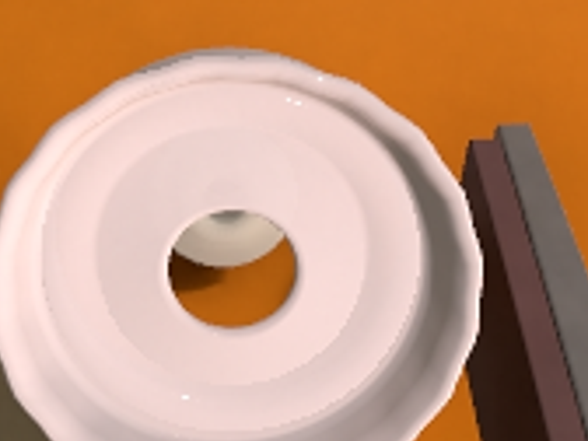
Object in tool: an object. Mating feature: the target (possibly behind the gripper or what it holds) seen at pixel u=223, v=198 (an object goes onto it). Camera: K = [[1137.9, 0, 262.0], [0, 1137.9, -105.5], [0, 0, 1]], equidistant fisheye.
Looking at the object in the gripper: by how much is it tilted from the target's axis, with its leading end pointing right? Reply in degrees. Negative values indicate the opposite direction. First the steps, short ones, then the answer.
Leading end at (228, 228)
20 mm back along its center line: (233, 292)
If it were straight, that would be at (232, 283)
The difference has a component of 0.9 px right
At about 10.51 px/mm, that's 0.9 / 10.51 = 0.1 mm
Its back end leans asin(0.1 / 20) = 0° that way
=> 0
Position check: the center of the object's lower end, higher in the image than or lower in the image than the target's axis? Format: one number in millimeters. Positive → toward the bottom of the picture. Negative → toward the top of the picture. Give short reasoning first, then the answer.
Leading end at (228, 228), target at (223, 198)
Gap along the axis ≈ 1.2 mm
Pushed straight on, it lands at (228, 225)
Its miss has a component of 27.3 px toward the bottom of the picture
Scale that way ≈ 8.47 px/mm
Offset = 27.3 / 8.47 = 3.2 mm
=> 3.2
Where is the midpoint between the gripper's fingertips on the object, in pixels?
(230, 206)
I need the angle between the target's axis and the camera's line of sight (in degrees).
14°
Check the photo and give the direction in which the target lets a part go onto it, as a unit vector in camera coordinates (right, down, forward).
[-0.05, 0.03, 1.00]
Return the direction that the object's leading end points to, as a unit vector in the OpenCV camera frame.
[-0.05, -0.02, 1.00]
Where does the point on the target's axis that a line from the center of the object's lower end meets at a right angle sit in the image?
(223, 200)
